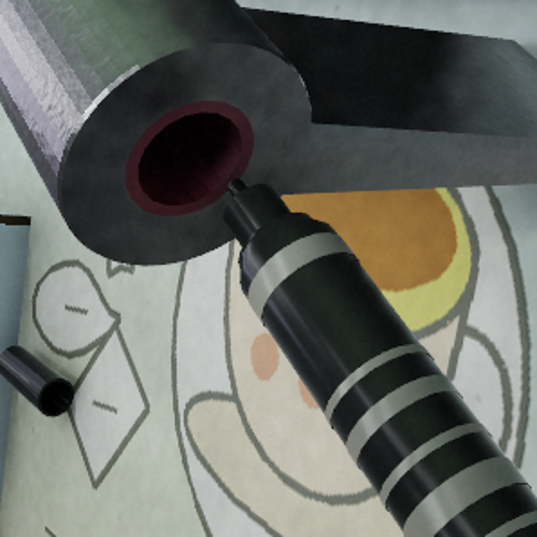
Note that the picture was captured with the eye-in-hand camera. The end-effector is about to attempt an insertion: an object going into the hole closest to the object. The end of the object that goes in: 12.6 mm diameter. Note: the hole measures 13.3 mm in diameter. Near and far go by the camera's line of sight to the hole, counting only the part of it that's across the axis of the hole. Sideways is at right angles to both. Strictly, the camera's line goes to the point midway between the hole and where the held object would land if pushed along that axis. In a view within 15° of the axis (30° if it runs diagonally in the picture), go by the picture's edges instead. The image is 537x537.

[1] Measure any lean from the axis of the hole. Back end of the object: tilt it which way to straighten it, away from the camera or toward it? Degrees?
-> Toward the camera, 9°
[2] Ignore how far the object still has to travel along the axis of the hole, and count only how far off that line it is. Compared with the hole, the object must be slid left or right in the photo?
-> Left
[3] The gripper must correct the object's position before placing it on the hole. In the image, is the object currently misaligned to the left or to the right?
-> To the right
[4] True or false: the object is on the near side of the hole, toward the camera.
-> False
